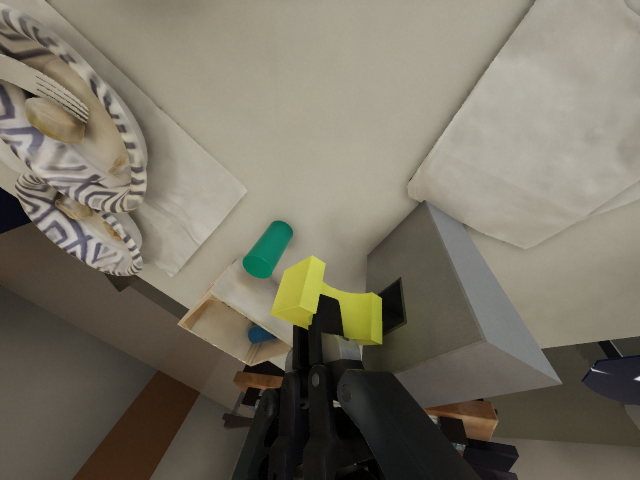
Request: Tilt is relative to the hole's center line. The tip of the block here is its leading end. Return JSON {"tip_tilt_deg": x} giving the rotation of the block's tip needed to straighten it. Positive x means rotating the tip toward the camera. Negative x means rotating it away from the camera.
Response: {"tip_tilt_deg": 18}
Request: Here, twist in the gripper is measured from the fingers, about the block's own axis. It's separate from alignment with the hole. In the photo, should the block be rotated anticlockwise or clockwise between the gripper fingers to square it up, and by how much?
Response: It should be rotated 11° anticlockwise between the fingers.
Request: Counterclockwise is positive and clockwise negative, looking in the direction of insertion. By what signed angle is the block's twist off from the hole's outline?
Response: -11°
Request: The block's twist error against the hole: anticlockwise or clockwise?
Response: The twist error is clockwise.
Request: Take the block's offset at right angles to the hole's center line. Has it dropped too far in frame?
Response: Yes
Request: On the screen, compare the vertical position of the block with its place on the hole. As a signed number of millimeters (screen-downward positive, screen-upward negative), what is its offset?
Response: +14.0 mm
